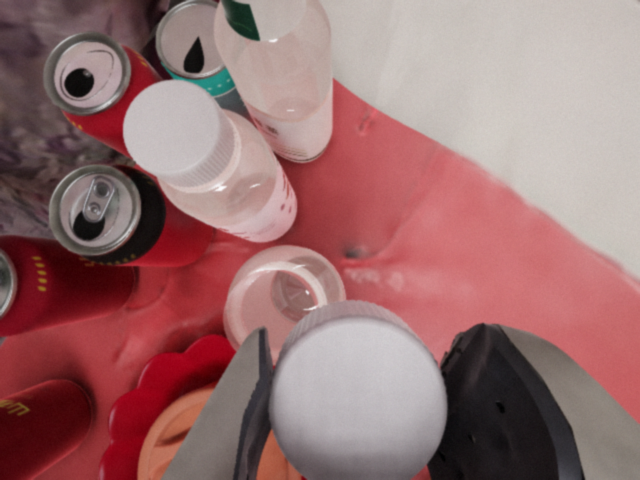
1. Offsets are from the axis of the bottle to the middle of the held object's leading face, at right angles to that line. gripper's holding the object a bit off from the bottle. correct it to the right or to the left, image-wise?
to the left

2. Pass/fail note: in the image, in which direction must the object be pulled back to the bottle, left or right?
Left

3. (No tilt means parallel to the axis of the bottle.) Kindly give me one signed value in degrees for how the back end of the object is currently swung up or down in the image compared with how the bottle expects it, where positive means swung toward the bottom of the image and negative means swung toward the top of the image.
+5.1°

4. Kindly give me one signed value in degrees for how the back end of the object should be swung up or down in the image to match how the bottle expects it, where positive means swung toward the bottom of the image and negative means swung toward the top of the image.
-5.1°

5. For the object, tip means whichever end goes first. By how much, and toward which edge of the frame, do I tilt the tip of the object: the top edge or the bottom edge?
5.1° toward the bottom edge

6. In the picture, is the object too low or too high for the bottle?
It's too low in the picture.

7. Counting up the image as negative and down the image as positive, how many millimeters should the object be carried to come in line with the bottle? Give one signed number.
-11.4 mm
